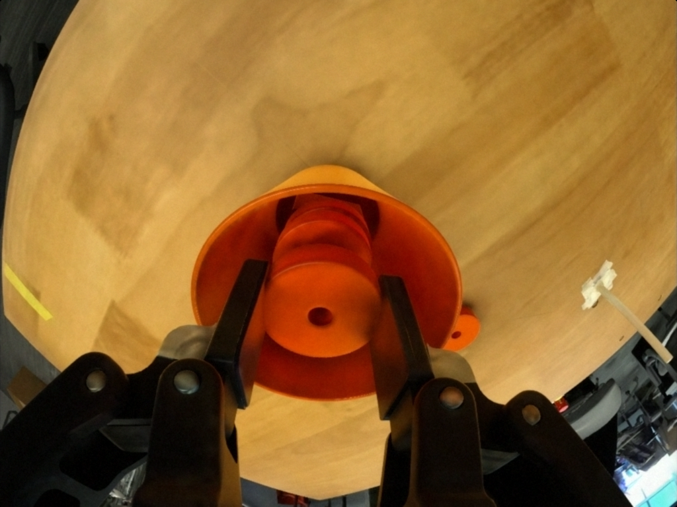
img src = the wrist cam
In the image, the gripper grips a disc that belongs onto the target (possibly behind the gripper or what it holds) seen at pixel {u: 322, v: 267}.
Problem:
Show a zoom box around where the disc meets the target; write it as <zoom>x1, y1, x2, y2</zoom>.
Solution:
<zoom>190, 190, 400, 400</zoom>
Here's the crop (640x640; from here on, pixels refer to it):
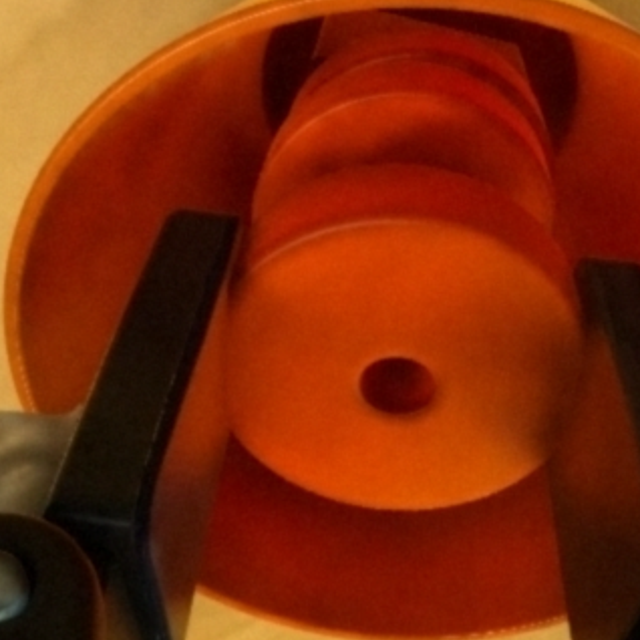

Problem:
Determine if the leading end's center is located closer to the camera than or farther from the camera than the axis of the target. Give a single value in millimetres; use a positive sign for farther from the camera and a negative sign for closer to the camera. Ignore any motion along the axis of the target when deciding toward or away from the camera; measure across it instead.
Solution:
-0.1
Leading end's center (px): (399, 321)
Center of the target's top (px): (403, 235)
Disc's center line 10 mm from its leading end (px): (396, 386)
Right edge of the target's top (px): (557, 241)
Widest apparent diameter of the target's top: 308 px
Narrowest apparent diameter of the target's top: 264 px
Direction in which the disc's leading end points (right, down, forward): [-0.02, -0.49, 0.87]
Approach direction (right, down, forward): [-0.03, -0.47, 0.88]
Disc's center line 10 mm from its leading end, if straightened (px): (397, 384)
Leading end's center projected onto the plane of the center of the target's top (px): (403, 234)
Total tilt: 2°
